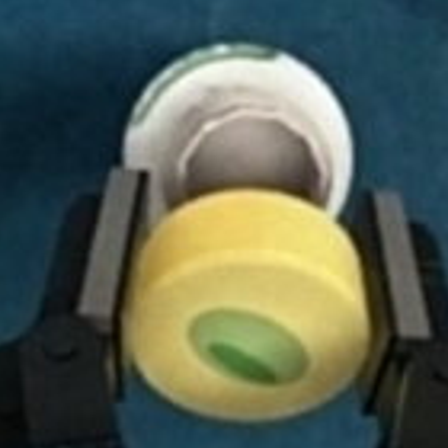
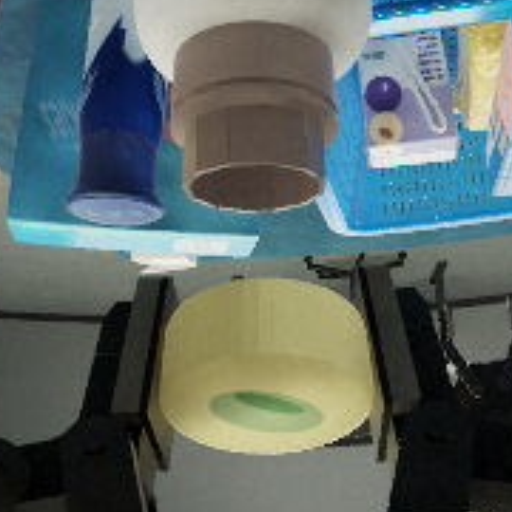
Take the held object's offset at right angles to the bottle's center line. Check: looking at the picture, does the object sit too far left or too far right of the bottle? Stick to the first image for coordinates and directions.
Too far left

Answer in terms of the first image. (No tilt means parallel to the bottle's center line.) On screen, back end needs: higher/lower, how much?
Higher, 27°

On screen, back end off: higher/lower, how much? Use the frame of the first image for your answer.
Lower, 27°

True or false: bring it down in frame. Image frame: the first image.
False

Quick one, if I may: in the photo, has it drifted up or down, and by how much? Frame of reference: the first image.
Down, 11.4 mm

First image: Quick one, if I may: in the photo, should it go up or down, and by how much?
Up, 11.4 mm

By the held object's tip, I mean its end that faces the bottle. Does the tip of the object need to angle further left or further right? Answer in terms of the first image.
Further left
